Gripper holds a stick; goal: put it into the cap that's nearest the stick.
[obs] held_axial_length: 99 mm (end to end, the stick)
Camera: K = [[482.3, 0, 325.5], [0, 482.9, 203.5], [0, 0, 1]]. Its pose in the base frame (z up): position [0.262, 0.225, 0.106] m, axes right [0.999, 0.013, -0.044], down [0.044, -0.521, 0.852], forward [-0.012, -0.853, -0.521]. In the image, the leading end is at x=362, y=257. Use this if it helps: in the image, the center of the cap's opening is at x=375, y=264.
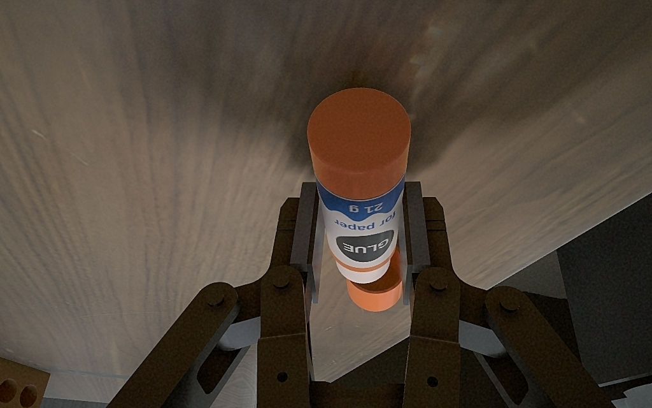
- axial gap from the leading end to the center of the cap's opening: 4.2 mm
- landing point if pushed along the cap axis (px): x=362, y=260
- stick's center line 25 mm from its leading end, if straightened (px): x=362, y=230

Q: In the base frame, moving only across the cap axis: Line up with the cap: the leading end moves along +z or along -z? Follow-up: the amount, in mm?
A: 1.9 mm +z

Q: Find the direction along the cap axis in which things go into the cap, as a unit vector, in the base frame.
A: [0.09, -1.00, 0.00]

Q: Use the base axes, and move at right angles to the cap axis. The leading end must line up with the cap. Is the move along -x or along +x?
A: +x

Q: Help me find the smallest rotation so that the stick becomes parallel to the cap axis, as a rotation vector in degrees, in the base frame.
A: [-5, 0, 0]

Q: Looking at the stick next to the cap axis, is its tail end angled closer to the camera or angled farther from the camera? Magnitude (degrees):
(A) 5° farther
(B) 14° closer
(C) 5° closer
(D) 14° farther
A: C

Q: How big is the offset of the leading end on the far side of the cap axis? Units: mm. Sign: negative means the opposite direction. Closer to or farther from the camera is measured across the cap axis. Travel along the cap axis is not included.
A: 1.9
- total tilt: 5°
